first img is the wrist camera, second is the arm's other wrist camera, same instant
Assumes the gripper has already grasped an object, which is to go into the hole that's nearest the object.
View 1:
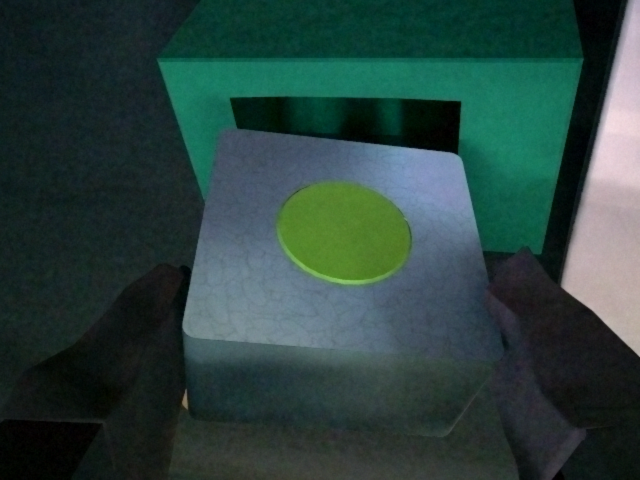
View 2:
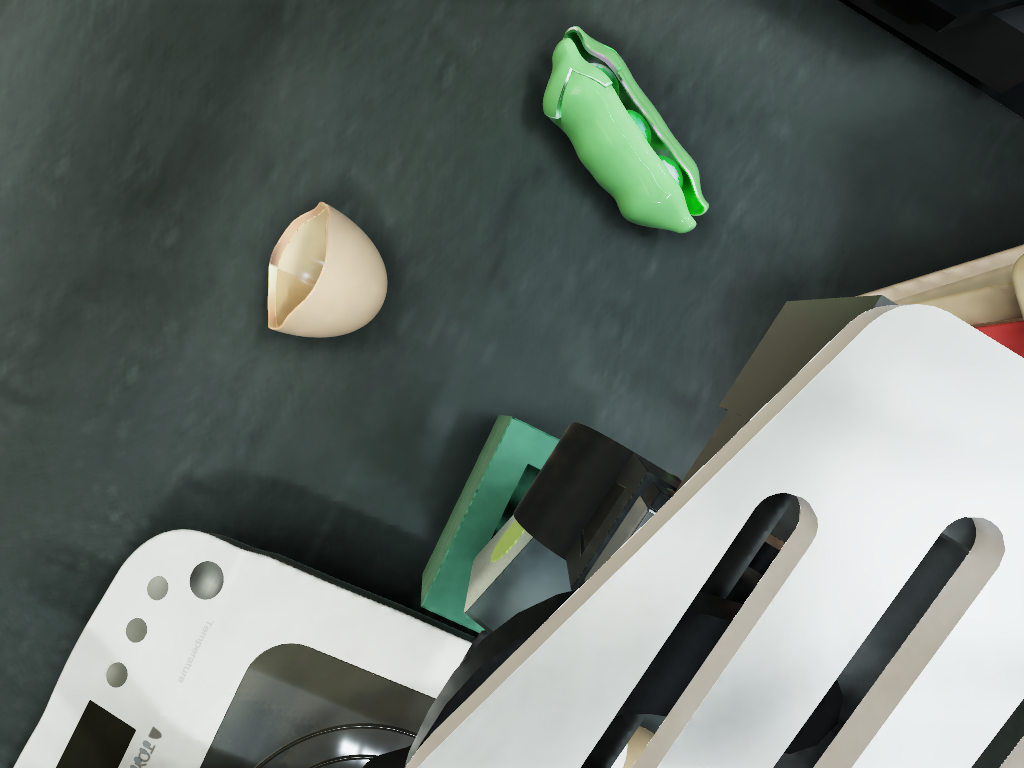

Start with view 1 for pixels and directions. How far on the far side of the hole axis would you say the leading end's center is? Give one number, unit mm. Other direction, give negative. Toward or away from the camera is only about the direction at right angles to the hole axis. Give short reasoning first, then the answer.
View 1: leading end at (332, 189), hole at (345, 154)
View 2: leading end at (538, 537), hole at (533, 532)
Let g be the gap along the axis, d the offset away from view 1's camera, and s the offset to the right in view 1
s ≈ -0.5 mm
In view 1 it looks 6.3 mm out along the axis: 0.63 g + 0.78 d = 6.3
In view 2 it looks 2.2 mm out along the axis: 0.25 g - 0.96 d + 0.13 s = 2.2
Solving: g = 9.8 mm, d = 0.2 mm
Final answer: 0.2
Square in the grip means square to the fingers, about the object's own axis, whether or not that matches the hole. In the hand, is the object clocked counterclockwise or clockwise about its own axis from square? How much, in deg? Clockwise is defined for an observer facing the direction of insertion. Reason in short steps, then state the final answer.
Across its leading end, its midline runs from (219, 178) to (441, 201)
Square in the fingers, that would run from (221, 192) to (445, 187)
So it's rolled about 10° clockwise
Final answer: 10° clockwise
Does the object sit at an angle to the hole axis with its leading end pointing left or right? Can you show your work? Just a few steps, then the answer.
Leading end at (332, 189)
30 mm back along its center line: (333, 344)
If it were straight, that would be at (290, 336)
The difference has a component of 44.0 px right
At about 7.44 px/mm, that's 44.0 / 7.44 = 5.9 mm
Its back end leans asin(5.9 / 30) = 11° that way, so its leading end points left
Final answer: left
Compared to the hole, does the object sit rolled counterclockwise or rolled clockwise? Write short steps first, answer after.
Across its leading end, its midline runs from (219, 178) to (441, 201)
Matched to the hole, that would run from (222, 198) to (445, 180)
So it's rolled about 14° clockwise
Final answer: clockwise
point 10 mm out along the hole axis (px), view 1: (335, 191)
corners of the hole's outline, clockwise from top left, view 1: (228, 95), (461, 99), (454, 208), (254, 197)
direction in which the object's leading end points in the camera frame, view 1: [0.01, -0.75, 0.66]
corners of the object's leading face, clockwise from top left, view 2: (552, 470), (604, 514), (525, 602), (473, 559)
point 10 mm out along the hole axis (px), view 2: (538, 538)
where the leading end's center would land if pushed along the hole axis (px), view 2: (533, 530)
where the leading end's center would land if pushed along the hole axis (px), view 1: (342, 154)
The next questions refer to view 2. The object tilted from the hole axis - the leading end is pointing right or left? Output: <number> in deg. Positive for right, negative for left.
8
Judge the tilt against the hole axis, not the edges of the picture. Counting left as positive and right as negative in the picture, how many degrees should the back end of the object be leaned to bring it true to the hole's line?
-8°
